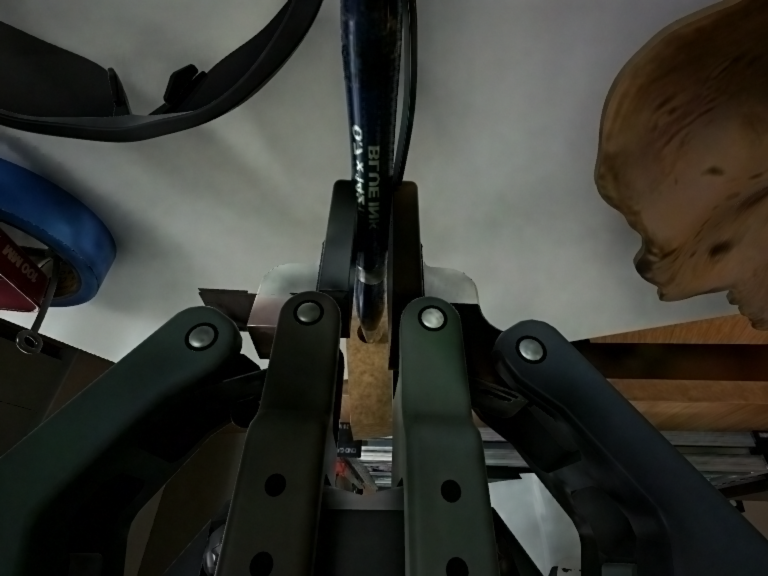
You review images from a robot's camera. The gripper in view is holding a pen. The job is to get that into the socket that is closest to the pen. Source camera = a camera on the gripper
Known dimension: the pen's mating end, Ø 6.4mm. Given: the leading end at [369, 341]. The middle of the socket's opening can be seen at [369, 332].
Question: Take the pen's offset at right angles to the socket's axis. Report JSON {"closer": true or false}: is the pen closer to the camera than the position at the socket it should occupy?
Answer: {"closer": true}

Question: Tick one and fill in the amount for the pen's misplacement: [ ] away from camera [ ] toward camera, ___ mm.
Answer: Toward camera, 7 mm

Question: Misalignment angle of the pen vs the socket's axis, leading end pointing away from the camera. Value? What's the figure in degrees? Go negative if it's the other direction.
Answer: 0

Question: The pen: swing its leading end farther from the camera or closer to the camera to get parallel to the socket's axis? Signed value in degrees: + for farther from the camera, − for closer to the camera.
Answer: 0

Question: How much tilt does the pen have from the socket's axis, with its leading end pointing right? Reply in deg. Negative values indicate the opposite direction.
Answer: -1

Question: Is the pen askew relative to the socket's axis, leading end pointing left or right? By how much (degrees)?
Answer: 1° left
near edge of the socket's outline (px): [370, 343]
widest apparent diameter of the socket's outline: 25 px
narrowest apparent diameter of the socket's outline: 22 px
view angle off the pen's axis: 26°
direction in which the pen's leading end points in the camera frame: [-0.03, 0.56, 0.82]
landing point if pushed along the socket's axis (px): [369, 346]
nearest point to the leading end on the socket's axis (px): [369, 326]
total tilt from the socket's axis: 1°
